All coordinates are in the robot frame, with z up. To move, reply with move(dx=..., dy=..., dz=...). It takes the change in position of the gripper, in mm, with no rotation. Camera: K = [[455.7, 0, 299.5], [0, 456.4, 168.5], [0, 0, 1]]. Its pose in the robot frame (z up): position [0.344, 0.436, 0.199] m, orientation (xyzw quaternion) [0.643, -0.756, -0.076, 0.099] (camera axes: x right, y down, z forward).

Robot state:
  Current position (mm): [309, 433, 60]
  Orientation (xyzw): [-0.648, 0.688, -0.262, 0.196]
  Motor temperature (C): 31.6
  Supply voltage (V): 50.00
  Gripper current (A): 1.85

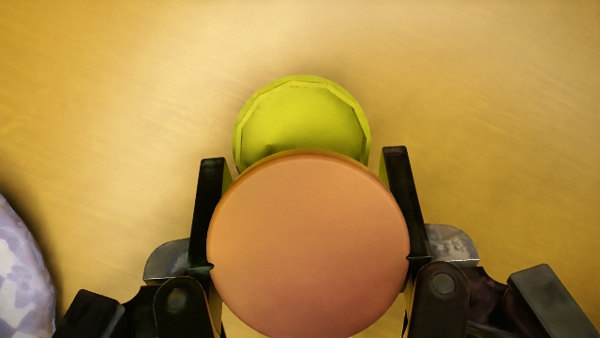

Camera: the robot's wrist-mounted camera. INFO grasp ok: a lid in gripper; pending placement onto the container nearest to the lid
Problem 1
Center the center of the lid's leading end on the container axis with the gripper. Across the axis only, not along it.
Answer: move(dx=18, dy=-3, dz=0)
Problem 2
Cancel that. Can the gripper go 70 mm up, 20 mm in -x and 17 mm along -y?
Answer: move(dx=-20, dy=-17, dz=70)
